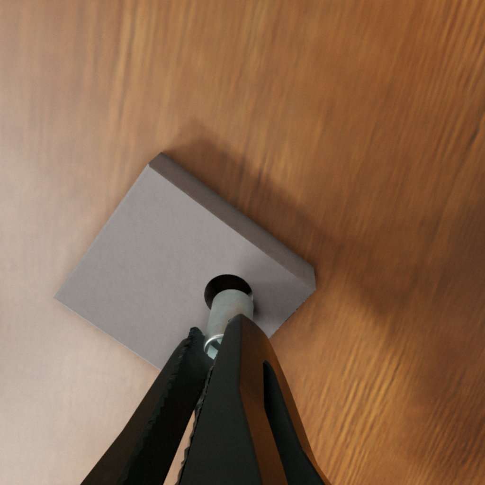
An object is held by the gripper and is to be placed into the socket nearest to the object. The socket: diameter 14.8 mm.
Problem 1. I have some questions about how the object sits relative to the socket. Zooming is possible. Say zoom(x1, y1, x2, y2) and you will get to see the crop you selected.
zoom(170, 240, 290, 360)
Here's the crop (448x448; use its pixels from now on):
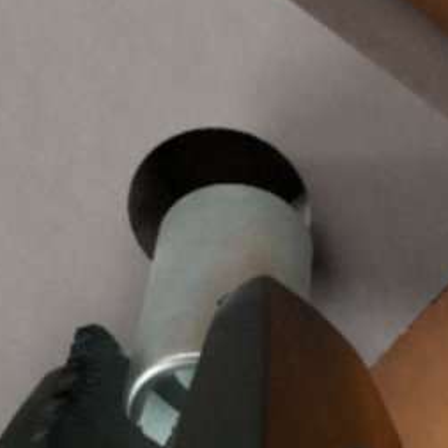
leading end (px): (236, 242)
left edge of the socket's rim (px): (128, 191)
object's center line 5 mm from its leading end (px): (229, 282)
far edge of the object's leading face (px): (222, 300)
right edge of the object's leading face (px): (311, 257)
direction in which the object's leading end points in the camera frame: [0.09, -0.51, 0.85]
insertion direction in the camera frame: [0.08, -0.36, 0.93]
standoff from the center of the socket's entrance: 1.8 mm
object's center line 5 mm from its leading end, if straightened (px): (229, 273)
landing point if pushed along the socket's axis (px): (238, 232)
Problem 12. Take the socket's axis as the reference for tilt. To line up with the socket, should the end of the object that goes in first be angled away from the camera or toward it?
away
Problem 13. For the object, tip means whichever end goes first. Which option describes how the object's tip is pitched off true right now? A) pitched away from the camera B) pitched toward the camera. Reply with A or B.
B
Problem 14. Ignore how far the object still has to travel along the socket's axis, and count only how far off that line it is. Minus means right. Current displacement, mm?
-1.9 mm
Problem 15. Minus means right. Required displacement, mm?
1.9 mm
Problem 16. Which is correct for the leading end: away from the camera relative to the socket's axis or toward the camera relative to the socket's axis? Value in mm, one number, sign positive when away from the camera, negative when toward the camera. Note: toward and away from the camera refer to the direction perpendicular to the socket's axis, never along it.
1.5
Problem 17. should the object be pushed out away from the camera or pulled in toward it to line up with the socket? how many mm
pulled in toward the camera, 1.5 mm
